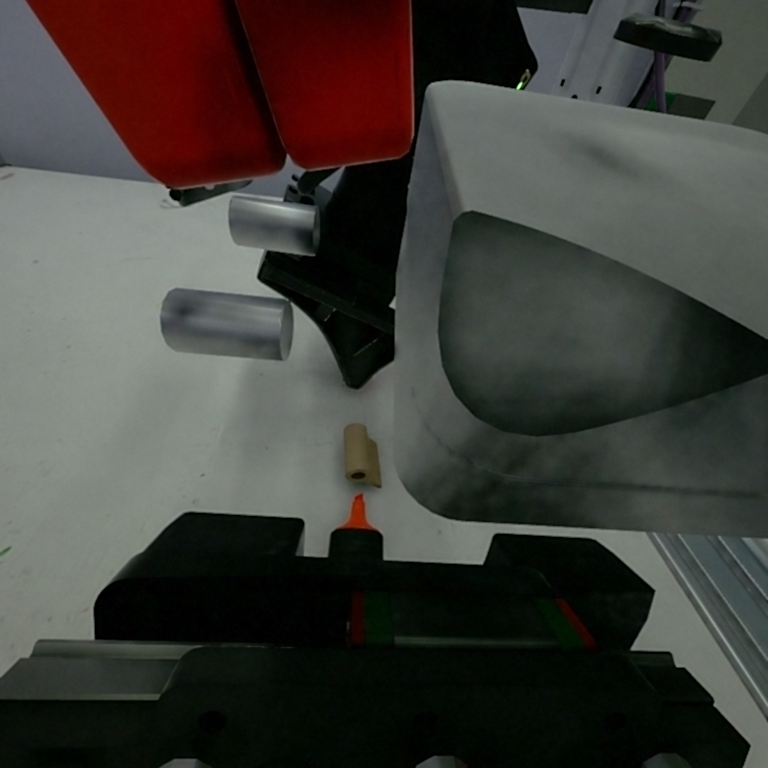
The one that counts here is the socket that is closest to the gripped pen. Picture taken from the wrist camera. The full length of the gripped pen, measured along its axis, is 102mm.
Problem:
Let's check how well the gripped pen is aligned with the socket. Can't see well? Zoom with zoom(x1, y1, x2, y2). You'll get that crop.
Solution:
zoom(310, 460, 420, 570)
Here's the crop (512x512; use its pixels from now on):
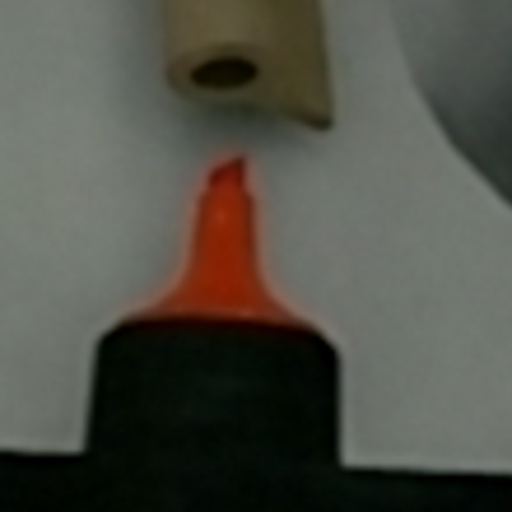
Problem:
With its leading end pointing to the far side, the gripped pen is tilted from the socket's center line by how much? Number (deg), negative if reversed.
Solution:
+14
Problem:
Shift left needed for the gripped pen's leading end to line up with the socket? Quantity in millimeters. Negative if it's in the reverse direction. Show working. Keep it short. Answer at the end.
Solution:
Leading end at (229, 158), socket at (224, 73)
Gap along the axis ≈ 12.8 mm
Pushed straight in, it lands at (223, 67)
Its miss has a component of 0.6 px left
Scale that way ≈ 7.61 px/mm
Offset = 0.6 / 7.61 = 0.1 mm
So: -0.1
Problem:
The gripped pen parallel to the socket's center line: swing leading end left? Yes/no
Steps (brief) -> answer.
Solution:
Leading end at (229, 158)
30 mm back along its center line: (218, 381)
If it were straight, that would be at (247, 409)
The difference has a component of 26.4 px left
At about 9.06 px/mm, that's 26.4 / 9.06 = 2.9 mm
Its tail end leans asin(2.9 / 30) = 6° that way, so its leading end points right
So: Yes
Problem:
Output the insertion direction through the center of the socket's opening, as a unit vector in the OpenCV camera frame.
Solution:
[-0.12, -0.71, 0.69]
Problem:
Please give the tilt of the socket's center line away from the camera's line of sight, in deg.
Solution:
61°
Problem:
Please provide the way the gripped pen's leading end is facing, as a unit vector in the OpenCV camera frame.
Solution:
[-0.02, -0.53, 0.85]
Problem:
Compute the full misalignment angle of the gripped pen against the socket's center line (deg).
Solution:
15°
